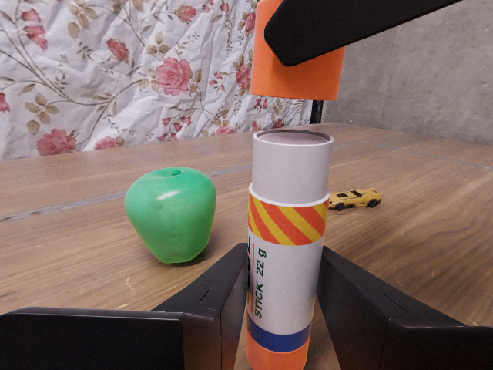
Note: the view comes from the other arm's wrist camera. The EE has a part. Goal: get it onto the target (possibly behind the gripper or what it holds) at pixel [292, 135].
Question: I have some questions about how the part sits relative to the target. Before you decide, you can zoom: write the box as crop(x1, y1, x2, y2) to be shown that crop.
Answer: crop(210, 60, 350, 200)
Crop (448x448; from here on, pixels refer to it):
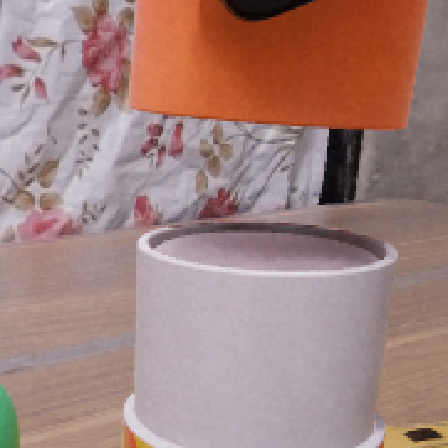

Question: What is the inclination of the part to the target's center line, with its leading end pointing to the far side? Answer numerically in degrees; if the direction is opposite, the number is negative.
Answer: -1

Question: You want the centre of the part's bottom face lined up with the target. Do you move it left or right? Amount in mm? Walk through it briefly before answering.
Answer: Leading end at [264, 117], target at [265, 242]
Gap along the axis ≈ 11.0 mm
Pushed straight on, it lands at [255, 228]
Its miss has a component of 10.3 px left
Scale that way ≈ 10.08 px/mm
Offset = 10.3 / 10.08 = 1.0 mm
Answer: Right, 1.0 mm

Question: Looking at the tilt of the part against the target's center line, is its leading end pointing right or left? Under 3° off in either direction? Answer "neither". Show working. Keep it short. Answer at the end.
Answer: Leading end at [264, 117]
10 mm back along its center line: [277, 7]
If it were straight, that would be at [272, 7]
The difference has a component of 4.7 px right
At about 10.61 px/mm, that's 4.7 / 10.61 = 0.4 mm
Its back end leans asin(0.4 / 10) = 2° that way, so its leading end points left
Answer: neither

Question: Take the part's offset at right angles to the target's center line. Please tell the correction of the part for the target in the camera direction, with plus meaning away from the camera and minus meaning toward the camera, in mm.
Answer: -7.7 mm
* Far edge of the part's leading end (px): [265, 112]
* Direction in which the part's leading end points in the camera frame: [-0.06, 0.93, 0.36]
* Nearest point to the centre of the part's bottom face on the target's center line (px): [274, 122]
